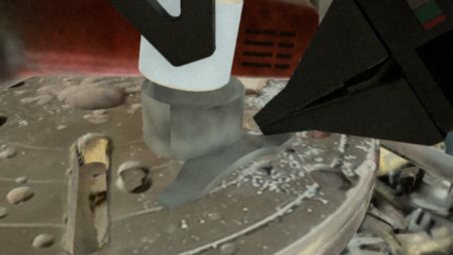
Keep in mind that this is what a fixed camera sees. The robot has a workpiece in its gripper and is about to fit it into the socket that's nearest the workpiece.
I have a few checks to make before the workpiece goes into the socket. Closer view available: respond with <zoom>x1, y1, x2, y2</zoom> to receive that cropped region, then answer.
<zoom>70, 0, 250, 180</zoom>
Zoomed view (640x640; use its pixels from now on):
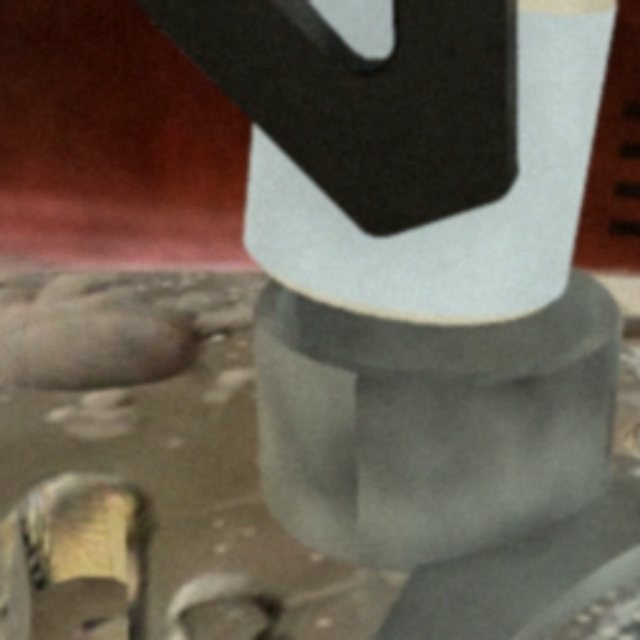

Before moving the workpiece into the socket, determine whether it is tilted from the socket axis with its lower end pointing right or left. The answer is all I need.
left

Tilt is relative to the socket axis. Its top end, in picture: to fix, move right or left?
left

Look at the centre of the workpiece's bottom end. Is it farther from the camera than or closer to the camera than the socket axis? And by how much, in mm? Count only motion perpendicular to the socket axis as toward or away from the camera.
0.4 mm farther

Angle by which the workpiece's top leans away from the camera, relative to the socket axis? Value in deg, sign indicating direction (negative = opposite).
3
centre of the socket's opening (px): (439,304)
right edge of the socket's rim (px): (600,307)
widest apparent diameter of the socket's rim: 324 px
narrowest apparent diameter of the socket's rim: 127 px
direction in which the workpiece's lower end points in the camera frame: [-0.17, 0.90, 0.41]
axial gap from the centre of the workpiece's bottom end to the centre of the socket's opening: 3.6 mm
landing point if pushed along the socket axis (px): (405,301)
